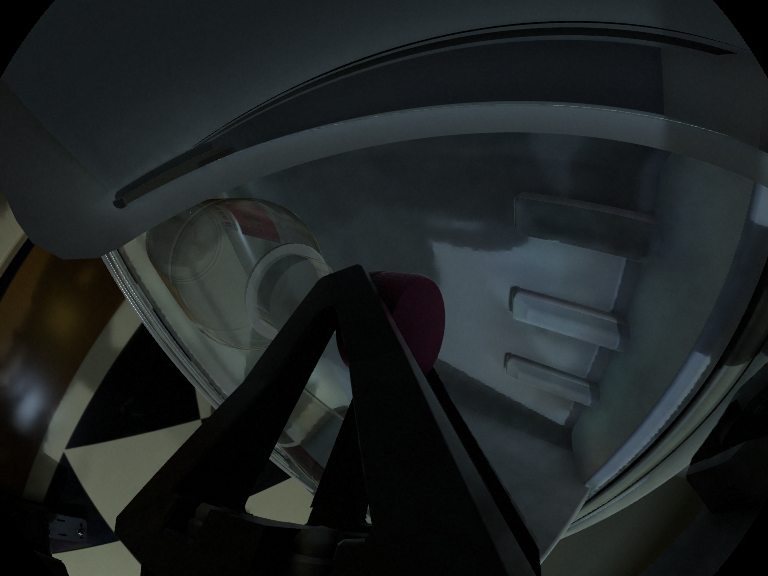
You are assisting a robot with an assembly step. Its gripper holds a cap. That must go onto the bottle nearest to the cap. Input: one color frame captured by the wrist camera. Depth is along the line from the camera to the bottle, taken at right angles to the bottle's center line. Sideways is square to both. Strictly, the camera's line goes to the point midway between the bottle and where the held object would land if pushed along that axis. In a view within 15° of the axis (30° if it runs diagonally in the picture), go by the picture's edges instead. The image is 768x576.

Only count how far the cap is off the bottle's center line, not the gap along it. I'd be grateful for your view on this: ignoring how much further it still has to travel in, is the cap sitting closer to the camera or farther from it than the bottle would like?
farther

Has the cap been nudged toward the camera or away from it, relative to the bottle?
Away from it

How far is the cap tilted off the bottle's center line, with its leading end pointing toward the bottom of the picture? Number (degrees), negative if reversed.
9

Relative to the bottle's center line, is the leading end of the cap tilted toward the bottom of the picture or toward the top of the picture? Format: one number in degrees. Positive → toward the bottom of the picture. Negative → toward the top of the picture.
9
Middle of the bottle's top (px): [307, 301]
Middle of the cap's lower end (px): [373, 323]
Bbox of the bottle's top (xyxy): [270, 259, 339, 341]
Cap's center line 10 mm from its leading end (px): [401, 329]
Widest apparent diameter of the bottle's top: 86 px
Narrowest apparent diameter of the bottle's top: 66 px
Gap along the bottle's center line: 1.5 cm
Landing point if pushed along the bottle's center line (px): [339, 308]
